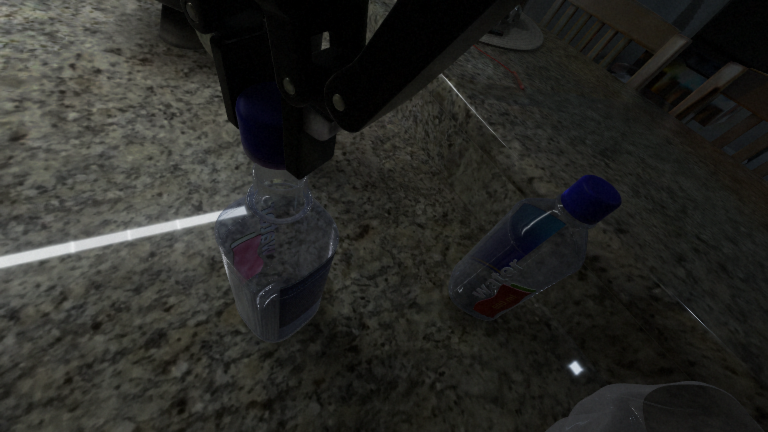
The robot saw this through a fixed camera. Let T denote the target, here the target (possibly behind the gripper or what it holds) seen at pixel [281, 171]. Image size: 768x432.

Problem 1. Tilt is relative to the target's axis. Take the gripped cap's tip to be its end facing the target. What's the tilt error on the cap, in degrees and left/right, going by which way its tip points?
3.0° right
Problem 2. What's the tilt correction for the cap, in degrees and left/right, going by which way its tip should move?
3.0° left
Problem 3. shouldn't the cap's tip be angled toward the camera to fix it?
yes
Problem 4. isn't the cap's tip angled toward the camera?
no
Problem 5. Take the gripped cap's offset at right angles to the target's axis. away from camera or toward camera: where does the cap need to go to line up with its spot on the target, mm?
toward camera, 4 mm
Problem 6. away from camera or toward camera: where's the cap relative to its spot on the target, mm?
away from camera, 4 mm
